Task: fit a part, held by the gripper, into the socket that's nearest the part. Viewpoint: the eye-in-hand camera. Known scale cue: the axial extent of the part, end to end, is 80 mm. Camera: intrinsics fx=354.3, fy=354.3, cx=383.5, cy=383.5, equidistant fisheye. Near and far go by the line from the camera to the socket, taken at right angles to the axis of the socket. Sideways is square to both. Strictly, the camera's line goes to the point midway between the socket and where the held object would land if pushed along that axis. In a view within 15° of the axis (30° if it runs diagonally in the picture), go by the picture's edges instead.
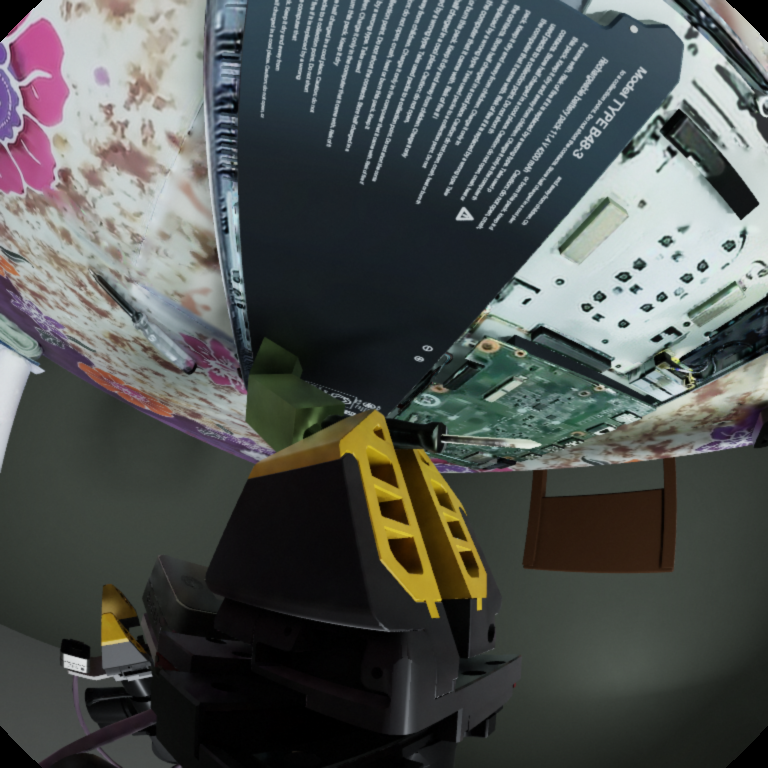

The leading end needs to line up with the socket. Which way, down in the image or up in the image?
down
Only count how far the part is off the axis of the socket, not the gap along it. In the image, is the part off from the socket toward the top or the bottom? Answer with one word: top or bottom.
top
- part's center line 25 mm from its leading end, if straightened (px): (370, 455)
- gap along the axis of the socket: 3.8 mm
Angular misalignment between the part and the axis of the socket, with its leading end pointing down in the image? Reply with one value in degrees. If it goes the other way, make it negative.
17
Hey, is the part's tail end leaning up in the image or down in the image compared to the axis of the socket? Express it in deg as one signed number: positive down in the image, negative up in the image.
-17
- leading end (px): (327, 427)
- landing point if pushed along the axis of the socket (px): (322, 423)
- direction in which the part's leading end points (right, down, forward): [-0.75, 0.02, 0.67]
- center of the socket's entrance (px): (314, 436)
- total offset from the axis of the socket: 5.9 mm
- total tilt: 19°
